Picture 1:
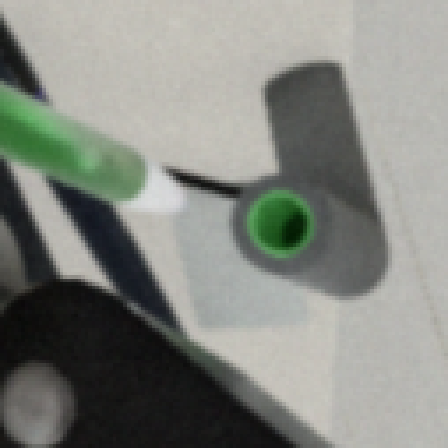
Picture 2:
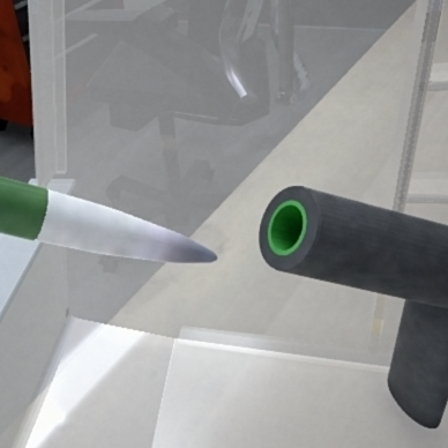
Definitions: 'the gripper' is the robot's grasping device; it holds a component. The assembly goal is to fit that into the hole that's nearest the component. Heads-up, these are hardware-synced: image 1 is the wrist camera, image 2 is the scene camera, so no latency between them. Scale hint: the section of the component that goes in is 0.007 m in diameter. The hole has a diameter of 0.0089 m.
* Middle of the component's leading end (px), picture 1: x=185, y=204
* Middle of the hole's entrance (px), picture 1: x=280, y=223
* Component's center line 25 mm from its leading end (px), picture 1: x=134, y=180
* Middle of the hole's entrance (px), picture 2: x=286, y=227
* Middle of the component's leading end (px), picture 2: x=216, y=258
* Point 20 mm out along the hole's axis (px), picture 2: x=192, y=204
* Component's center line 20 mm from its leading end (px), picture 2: x=108, y=231
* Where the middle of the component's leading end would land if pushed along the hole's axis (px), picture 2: x=298, y=276
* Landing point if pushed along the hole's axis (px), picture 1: x=217, y=218
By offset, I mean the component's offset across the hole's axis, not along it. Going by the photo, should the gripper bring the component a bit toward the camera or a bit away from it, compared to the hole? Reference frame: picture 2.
A bit away from the camera, 6.3 mm.
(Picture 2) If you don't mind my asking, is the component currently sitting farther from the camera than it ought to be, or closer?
closer
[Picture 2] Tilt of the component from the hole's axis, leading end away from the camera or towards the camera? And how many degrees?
0.7° towards
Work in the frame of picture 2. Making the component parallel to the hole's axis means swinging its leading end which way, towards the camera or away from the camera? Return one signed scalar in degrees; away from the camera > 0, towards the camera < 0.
0.7
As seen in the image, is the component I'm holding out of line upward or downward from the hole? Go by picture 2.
downward
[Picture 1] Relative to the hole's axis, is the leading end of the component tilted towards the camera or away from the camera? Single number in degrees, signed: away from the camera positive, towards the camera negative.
1.4
